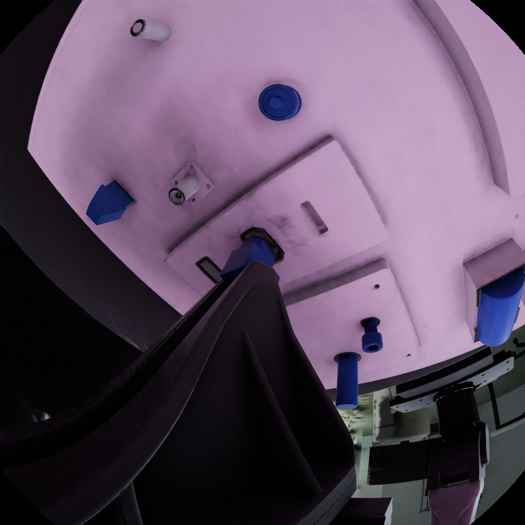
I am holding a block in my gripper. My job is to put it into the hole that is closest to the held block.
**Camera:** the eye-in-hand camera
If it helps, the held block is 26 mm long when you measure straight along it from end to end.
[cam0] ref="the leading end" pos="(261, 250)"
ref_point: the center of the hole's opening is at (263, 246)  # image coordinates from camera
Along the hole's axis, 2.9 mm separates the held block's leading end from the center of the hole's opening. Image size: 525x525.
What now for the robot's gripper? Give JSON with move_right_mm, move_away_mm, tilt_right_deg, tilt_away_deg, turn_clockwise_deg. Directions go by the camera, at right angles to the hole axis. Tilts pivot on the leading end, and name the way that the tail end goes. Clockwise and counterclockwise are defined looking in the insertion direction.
{"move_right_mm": -0.1, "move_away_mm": -0.2, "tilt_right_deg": 1, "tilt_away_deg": 0, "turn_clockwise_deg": 0}
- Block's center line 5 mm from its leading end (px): (259, 256)
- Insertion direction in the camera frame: [0.21, -0.63, 0.75]
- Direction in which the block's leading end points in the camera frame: [0.22, -0.62, 0.75]
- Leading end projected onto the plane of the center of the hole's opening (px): (263, 246)
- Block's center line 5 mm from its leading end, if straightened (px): (259, 256)
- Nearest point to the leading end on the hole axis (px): (261, 249)
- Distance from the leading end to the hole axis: 0 mm
